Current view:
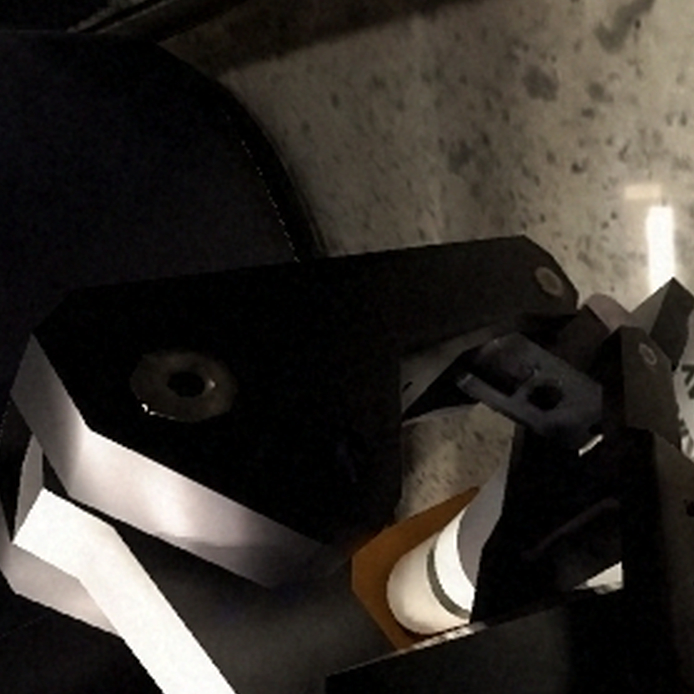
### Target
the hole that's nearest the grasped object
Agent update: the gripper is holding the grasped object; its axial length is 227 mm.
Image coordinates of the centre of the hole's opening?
[436, 592]
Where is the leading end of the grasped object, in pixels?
[424, 591]
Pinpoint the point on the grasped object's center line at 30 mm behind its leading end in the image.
[464, 570]
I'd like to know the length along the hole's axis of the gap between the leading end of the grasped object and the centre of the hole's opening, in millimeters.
2.2 mm
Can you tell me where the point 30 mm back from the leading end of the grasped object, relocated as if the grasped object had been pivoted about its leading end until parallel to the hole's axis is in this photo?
[460, 575]
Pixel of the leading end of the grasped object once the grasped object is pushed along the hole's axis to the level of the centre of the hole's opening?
[421, 592]
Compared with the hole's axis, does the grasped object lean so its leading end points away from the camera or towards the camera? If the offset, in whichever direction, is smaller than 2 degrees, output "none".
Towards
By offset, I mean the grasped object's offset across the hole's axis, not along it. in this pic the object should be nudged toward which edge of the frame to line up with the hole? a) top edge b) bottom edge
b
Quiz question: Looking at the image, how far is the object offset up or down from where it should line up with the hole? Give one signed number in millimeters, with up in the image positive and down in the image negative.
+2.3 mm
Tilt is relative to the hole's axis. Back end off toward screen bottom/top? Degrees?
Toward screen top, 2°
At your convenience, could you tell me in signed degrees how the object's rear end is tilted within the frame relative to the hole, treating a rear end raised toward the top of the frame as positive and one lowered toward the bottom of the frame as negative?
+2°
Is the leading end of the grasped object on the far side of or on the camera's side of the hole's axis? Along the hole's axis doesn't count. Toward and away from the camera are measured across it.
Camera's side
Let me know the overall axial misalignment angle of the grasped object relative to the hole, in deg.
4 degrees
